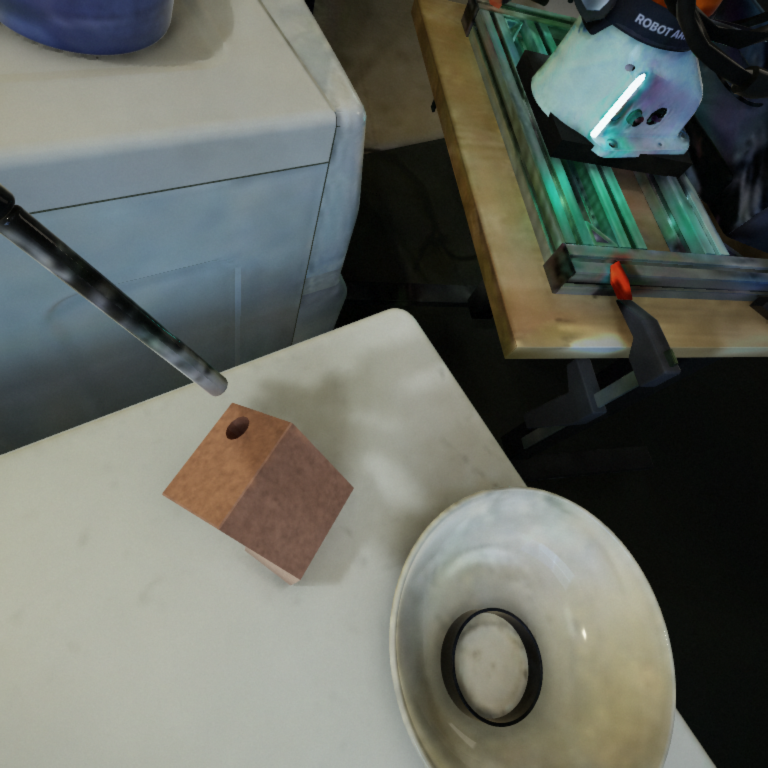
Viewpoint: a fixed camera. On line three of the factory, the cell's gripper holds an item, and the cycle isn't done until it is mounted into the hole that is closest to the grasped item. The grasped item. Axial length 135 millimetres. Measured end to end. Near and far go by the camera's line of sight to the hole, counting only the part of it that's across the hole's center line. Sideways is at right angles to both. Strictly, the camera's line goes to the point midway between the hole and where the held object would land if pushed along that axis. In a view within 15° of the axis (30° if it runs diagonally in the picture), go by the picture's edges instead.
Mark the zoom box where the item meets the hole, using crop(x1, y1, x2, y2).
crop(150, 300, 290, 440)
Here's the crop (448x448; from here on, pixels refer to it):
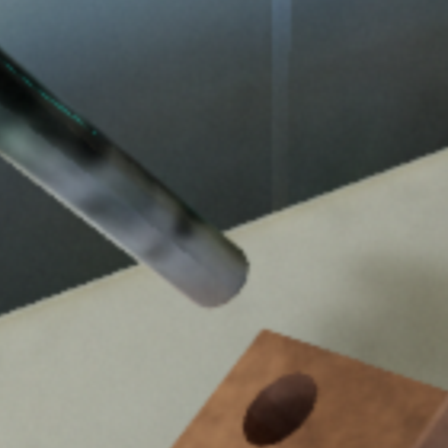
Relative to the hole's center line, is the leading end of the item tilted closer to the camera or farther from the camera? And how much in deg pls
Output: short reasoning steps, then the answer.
Leading end at (226, 283)
30 mm back along its center line: (38, 134)
If it were straight, that would be at (49, 114)
The difference has a component of 6.8 px closer to the camera
At about 4.31 px/mm, that's 6.8 / 4.31 = 1.6 mm
Its rear end leans asin(1.6 / 30) = 3° that way, so its leading end points farther from the camera
Final answer: farther, 3°
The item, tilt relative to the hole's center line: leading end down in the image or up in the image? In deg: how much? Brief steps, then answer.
Leading end at (226, 283)
30 mm back along its center line: (38, 134)
If it were straight, that would be at (49, 114)
The difference has a component of 22.1 px down in the image
At about 9.83 px/mm, that's 22.1 / 9.83 = 2.2 mm
Its rear end leans asin(2.2 / 30) = 4° that way, so its leading end points up in the image
Final answer: up, 4°
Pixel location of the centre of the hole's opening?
(279, 409)
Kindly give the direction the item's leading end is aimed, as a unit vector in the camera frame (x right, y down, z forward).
[0.39, 0.53, 0.75]
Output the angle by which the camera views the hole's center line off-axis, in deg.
52°
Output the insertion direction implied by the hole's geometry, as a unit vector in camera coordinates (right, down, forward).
[0.38, 0.60, 0.70]
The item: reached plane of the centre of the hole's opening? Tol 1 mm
no
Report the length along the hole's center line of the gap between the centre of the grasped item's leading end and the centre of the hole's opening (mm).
17.8 mm
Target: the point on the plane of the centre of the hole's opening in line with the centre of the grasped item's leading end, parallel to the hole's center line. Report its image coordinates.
(312, 366)
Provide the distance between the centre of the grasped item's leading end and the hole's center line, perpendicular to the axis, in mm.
6.8 mm
